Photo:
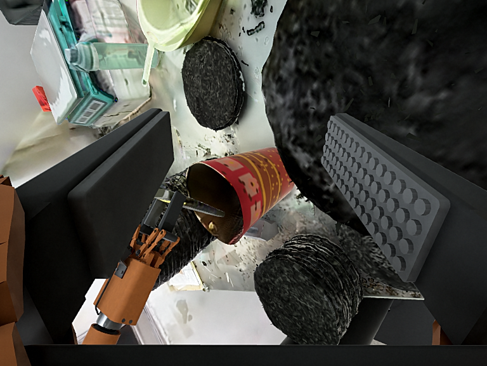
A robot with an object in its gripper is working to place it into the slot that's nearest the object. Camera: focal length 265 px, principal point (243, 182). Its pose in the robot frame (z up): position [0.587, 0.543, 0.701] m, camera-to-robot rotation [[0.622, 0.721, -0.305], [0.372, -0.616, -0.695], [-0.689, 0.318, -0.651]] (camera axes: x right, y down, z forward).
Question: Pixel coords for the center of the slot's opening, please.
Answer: (251, 229)

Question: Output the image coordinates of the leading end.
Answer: (220, 214)

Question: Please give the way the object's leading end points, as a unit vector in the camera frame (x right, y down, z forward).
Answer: [0.64, 0.32, 0.70]

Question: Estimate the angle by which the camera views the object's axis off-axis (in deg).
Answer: 47.3°

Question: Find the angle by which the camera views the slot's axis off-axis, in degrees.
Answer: 37.7°

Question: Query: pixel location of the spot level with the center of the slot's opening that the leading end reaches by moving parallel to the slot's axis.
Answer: (255, 231)

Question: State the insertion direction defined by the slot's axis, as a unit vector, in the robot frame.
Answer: [0.43, -0.53, -0.74]

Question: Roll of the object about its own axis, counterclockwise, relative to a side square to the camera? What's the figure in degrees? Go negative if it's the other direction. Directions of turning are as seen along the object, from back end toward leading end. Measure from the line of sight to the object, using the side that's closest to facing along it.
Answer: 9.2

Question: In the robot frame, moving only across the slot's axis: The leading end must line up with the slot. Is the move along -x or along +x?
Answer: -x

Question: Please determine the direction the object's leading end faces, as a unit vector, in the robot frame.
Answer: [0.41, -0.45, -0.80]

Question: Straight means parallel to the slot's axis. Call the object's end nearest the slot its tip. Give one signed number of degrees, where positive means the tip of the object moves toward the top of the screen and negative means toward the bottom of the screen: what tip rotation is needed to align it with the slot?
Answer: -5.4

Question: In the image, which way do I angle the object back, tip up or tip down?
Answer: Tip down

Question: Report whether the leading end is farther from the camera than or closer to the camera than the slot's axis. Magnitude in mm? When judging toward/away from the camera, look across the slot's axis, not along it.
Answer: Hard to tell from this view: somewhere between 24.0 mm closer and 10.0 mm closer. I'd look again from closer, or from another side.
